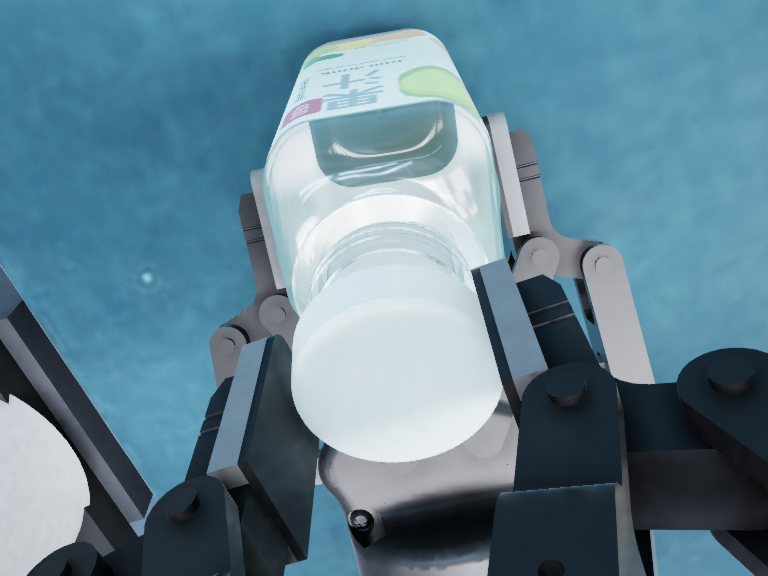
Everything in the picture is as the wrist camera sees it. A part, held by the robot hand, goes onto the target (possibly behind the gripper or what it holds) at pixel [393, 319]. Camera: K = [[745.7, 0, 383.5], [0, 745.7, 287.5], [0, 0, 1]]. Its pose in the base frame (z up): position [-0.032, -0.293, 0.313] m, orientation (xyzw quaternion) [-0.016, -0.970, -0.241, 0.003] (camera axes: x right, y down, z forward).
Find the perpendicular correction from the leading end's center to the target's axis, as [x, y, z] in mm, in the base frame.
[-0.1, -0.2, 0.0]
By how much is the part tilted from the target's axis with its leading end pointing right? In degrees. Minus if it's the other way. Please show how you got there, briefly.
Leading end at (394, 349)
10 mm back along its center line: (397, 384)
If it were straight, that would be at (395, 379)
The difference has a component of 1.7 px right
At about 5.52 px/mm, that's 1.7 / 5.52 = 0.3 mm
Its tail end leans asin(0.3 / 10) = 2° that way, so its leading end points left
So: -2
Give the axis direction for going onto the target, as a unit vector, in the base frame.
[0.00, 0.00, -1.00]
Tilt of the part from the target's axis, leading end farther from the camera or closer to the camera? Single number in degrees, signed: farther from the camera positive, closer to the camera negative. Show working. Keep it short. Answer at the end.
Leading end at (394, 349)
10 mm back along its center line: (397, 384)
If it were straight, that would be at (395, 379)
The difference has a component of 4.7 px farther from the camera
At about 4.56 px/mm, that's 4.7 / 4.56 = 1.0 mm
Its tail end leans asin(1.0 / 10) = 6° that way, so its leading end points closer to the camera
So: -6
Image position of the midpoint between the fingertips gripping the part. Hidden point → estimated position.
(391, 357)
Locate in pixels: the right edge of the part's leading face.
(495, 342)
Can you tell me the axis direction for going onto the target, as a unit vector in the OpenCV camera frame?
[-0.01, -0.47, 0.88]
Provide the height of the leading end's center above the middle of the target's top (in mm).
11.4
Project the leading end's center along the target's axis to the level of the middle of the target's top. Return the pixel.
(392, 319)
